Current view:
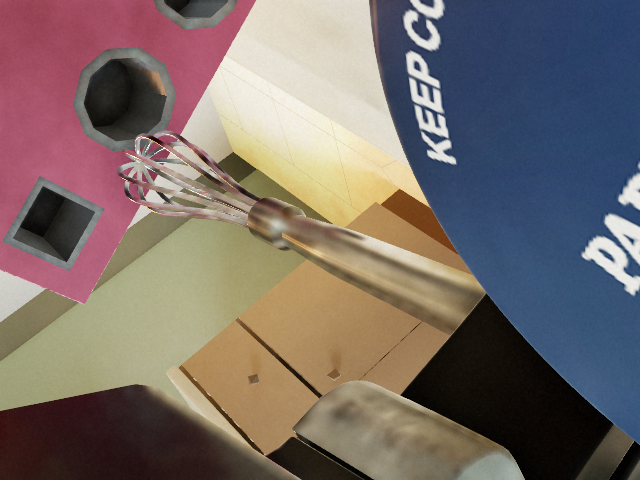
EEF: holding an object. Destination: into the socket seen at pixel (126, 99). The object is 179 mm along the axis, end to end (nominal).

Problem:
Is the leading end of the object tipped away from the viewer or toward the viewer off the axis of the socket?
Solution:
Toward
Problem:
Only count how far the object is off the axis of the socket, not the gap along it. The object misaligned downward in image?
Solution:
Yes
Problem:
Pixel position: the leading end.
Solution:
(140,161)
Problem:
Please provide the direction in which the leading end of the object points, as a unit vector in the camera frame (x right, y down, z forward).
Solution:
[-0.61, -0.27, 0.75]
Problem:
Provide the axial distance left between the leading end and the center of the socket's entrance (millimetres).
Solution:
15.7 mm
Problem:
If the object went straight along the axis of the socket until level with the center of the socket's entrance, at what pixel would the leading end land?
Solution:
(119,151)
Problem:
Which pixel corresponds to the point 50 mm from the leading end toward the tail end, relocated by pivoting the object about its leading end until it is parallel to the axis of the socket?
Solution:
(230,206)
